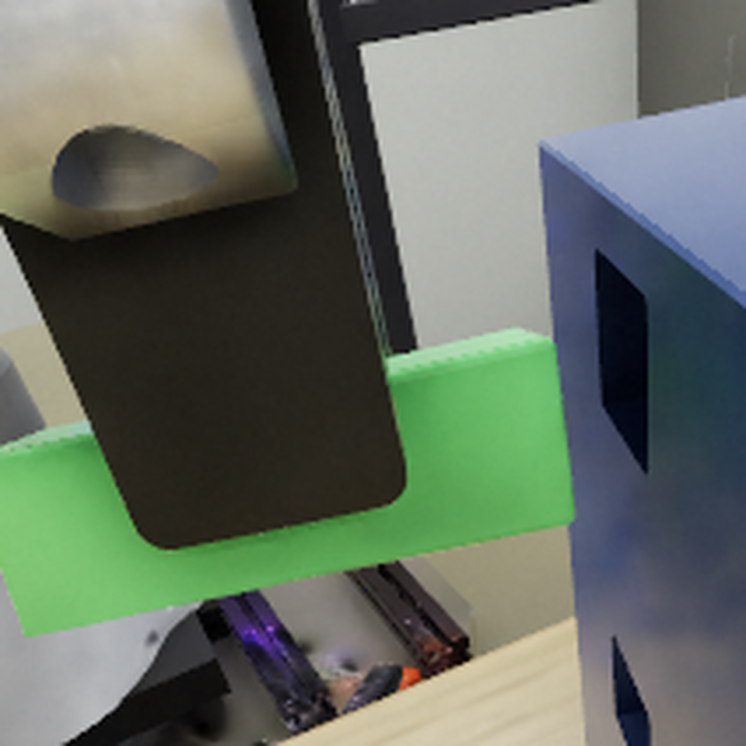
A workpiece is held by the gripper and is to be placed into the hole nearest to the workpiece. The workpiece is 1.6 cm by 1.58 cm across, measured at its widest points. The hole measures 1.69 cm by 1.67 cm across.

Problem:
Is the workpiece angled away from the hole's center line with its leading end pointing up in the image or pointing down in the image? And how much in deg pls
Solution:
0.3° up
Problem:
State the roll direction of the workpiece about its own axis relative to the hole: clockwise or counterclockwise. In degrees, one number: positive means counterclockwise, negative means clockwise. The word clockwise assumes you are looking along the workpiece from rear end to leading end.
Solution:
15.7
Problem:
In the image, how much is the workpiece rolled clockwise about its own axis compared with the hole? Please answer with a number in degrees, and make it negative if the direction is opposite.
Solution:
-15.7
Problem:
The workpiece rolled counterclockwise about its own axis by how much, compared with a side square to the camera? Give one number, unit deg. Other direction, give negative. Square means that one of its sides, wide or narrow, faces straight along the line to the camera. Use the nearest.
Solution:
-11.2
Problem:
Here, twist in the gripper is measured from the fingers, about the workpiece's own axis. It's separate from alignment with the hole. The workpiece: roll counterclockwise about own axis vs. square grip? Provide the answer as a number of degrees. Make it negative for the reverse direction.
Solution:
14.2
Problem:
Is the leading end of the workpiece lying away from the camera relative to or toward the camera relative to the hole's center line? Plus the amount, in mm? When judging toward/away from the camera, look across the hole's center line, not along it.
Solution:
4.4 mm toward
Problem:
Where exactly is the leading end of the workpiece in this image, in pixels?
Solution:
[551, 419]
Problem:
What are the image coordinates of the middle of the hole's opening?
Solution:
[620, 359]
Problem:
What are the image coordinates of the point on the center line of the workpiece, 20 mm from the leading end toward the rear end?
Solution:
[334, 463]
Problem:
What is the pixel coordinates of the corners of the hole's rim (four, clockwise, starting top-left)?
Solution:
[593, 244], [647, 298], [648, 479], [600, 404]
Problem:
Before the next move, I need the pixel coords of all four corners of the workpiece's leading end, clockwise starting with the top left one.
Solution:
[524, 324], [556, 335], [581, 525], [547, 481]
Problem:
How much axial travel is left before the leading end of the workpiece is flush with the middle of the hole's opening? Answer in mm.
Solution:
8.0 mm
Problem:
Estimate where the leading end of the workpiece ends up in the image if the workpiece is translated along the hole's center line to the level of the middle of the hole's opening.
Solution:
[638, 401]
